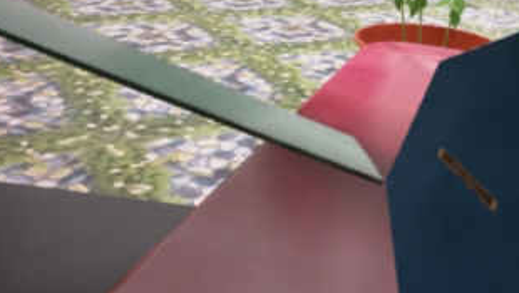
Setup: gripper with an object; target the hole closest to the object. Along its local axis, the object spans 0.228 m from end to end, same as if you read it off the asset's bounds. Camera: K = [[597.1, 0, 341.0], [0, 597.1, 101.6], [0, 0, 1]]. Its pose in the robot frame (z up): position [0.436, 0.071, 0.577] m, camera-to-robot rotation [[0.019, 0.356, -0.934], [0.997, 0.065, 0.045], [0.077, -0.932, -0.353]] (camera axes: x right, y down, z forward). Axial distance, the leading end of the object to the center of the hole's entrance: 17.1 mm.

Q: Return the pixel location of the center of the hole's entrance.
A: (465, 176)
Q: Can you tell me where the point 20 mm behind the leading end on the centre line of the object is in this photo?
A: (250, 110)
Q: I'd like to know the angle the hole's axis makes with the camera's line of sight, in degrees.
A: 55
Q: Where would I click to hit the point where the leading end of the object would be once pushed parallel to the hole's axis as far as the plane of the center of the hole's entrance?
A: (461, 185)
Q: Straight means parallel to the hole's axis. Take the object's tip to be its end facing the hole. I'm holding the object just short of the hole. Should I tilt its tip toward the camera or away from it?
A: Away from the camera.
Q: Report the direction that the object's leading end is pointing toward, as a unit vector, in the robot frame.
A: [-0.12, 0.91, -0.40]
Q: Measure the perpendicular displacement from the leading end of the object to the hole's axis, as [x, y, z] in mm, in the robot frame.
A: [-0.4, 0.5, 1.6]
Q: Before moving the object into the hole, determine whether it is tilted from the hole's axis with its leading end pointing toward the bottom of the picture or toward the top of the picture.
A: down
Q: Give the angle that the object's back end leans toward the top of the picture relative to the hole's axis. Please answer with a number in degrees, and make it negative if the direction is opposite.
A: 7
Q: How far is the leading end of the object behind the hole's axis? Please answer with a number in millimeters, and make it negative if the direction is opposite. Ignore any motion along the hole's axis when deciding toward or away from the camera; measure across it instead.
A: 0.4
